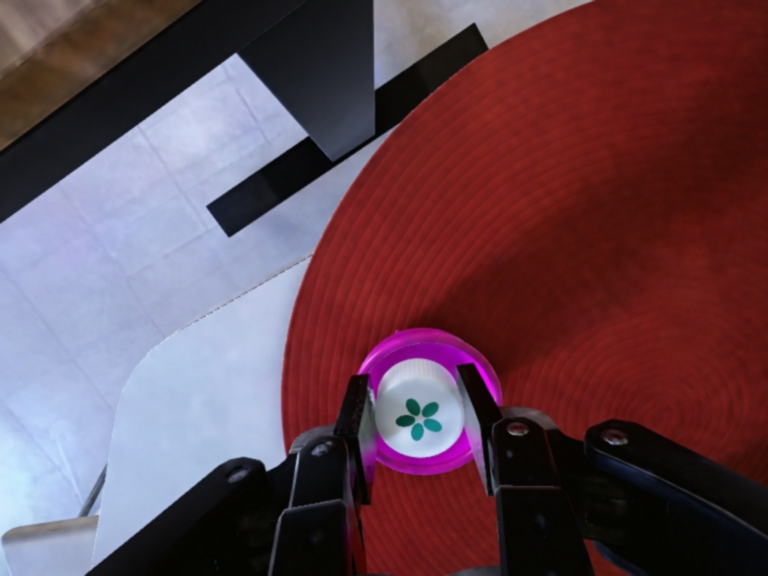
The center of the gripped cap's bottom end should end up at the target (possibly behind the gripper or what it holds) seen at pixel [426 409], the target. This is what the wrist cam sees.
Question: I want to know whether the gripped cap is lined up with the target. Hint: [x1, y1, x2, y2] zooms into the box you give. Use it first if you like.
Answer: [260, 240, 540, 520]
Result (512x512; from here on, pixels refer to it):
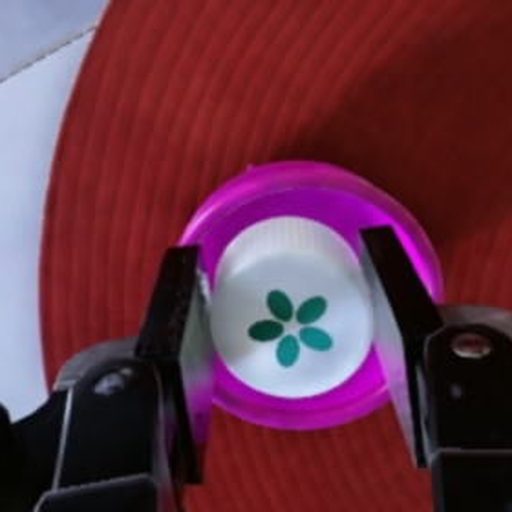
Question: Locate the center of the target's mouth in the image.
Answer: (304, 309)
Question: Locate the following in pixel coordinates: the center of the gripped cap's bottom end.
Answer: (288, 284)
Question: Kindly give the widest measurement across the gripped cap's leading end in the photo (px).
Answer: 148
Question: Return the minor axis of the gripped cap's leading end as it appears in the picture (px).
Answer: 136
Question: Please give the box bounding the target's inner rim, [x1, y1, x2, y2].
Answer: [177, 188, 430, 420]
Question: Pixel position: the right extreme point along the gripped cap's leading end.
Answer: (361, 269)
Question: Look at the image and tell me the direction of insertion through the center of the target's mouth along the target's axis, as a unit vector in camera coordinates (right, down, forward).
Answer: [-0.02, -0.21, 0.98]
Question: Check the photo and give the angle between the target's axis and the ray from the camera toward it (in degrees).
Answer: 31
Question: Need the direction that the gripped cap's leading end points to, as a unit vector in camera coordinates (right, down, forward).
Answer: [0.05, -0.20, 0.98]
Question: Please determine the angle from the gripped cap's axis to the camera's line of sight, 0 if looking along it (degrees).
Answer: 27
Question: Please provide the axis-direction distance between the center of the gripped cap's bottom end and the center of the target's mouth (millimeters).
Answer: 4.8
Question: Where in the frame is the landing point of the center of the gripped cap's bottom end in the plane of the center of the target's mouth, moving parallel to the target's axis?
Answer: (285, 273)
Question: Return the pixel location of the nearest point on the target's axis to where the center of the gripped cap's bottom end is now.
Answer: (307, 321)
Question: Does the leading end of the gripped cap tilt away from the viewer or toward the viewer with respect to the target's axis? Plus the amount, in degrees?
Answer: 1° away
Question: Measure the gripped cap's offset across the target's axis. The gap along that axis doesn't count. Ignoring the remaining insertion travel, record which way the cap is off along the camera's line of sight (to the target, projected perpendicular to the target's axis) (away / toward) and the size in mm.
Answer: Toward, 9.0 mm
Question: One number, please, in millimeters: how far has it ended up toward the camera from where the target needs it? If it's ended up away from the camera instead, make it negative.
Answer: +9.0 mm
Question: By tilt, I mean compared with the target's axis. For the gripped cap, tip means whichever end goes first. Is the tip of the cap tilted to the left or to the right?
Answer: The tip is tilted to the right.
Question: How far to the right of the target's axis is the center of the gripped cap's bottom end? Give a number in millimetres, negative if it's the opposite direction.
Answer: -2.0
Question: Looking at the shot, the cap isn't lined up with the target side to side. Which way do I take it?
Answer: Right
